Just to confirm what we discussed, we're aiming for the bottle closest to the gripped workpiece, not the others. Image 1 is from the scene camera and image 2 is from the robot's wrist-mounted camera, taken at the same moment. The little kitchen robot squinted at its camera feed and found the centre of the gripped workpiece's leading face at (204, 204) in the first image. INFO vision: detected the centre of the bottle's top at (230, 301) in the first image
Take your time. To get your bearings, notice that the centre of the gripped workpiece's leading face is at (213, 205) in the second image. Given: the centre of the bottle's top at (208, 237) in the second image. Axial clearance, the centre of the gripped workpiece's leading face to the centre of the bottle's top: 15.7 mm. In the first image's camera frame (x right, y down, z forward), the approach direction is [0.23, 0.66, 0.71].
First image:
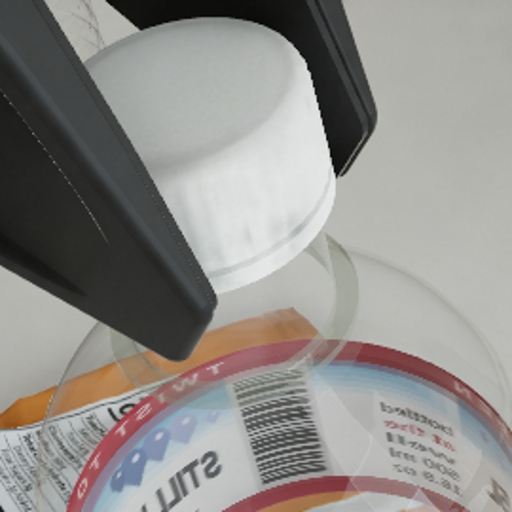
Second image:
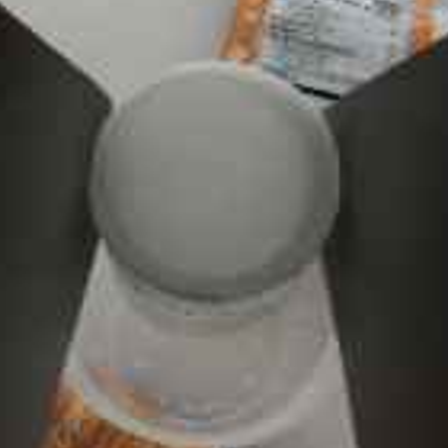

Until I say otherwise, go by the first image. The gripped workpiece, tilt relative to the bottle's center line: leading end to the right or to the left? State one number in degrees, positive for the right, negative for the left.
1
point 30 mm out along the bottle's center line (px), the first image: (170, 98)
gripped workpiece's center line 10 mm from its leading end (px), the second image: (215, 185)
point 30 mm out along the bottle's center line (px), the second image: (216, 177)
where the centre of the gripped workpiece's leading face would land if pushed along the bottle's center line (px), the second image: (209, 233)
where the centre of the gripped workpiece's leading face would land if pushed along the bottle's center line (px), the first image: (234, 303)
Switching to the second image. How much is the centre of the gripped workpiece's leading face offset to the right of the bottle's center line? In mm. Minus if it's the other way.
0.1
